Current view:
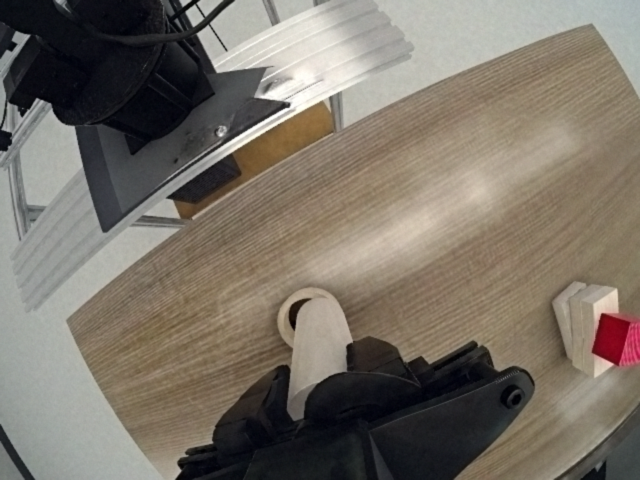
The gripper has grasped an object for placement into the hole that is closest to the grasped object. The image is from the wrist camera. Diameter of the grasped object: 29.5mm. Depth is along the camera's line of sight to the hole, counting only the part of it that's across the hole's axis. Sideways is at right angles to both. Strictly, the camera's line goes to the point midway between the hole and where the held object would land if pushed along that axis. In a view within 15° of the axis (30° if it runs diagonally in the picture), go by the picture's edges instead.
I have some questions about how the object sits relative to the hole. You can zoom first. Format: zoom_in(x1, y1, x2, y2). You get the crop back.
zoom_in(230, 260, 370, 400)
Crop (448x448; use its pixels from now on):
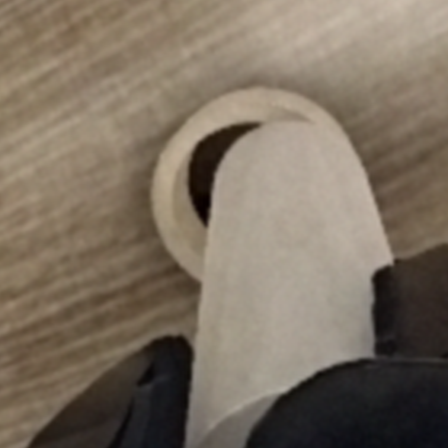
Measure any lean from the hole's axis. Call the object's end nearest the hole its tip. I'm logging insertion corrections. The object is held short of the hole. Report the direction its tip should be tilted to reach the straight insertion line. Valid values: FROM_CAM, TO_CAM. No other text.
FROM_CAM
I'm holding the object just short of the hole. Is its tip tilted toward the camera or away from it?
Toward the camera.
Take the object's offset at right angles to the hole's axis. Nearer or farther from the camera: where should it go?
farther
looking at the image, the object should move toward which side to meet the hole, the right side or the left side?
the left side
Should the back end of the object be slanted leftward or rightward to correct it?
It should be slanted leftward.
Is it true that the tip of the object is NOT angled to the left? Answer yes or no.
no
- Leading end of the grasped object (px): (290, 192)
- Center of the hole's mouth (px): (253, 203)
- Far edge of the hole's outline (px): (225, 274)
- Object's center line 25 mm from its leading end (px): (295, 245)
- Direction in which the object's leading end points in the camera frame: [-0.03, -0.10, 0.99]
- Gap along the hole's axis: 2.7 mm
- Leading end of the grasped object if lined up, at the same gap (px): (251, 207)
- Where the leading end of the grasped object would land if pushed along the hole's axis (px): (291, 188)
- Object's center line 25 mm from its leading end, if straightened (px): (276, 233)
